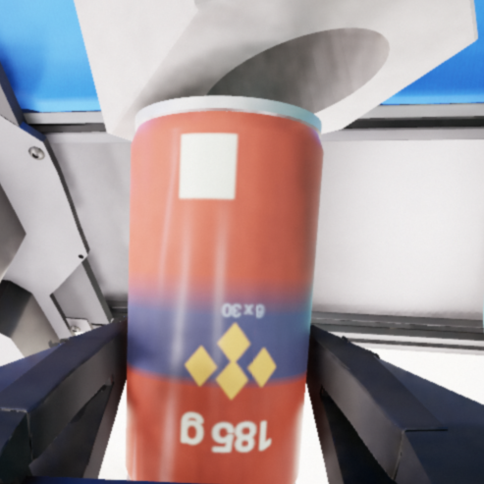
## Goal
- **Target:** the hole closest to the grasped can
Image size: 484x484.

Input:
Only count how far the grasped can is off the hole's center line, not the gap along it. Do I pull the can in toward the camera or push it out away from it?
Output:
Push it out away from the camera, 9.9 mm.
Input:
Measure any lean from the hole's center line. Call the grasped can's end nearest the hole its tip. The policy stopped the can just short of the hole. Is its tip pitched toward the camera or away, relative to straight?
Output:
Its tip is pitched toward the camera.
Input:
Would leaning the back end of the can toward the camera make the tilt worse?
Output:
No
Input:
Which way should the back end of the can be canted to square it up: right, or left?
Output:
It should be canted right.
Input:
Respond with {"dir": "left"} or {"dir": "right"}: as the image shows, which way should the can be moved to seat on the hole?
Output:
{"dir": "right"}
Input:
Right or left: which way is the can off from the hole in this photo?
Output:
It's off to the left.
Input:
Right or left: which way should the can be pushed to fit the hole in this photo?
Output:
It should be pushed to the right.
